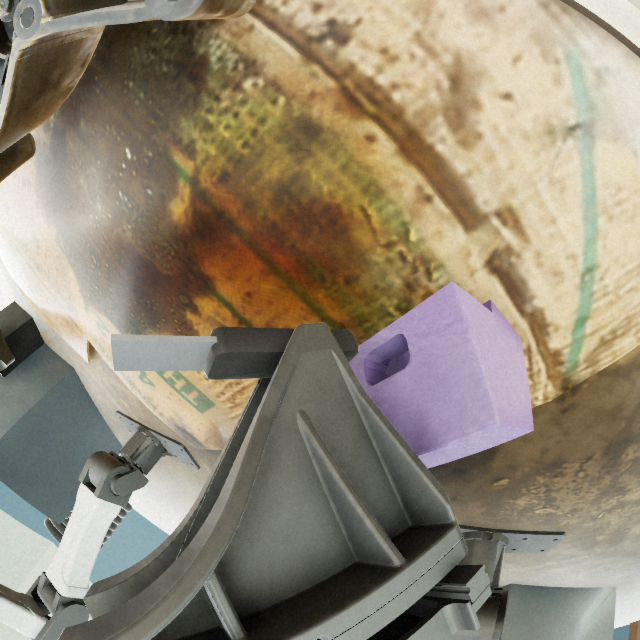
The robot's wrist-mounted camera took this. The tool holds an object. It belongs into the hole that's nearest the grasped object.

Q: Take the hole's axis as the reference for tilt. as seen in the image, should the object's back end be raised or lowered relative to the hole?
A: it should be raised.
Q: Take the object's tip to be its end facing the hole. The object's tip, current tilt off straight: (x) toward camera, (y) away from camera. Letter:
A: y
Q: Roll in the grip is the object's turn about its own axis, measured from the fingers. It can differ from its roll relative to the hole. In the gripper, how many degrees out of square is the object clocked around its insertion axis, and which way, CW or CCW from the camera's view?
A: 6° CCW
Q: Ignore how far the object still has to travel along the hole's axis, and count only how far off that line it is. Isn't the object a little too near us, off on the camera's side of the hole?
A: No
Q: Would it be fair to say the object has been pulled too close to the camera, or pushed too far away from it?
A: pushed
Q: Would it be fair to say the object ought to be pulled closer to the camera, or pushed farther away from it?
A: pulled
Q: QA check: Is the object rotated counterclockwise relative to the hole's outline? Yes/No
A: Yes
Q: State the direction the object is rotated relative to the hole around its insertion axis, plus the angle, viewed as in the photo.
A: counterclockwise, 4°
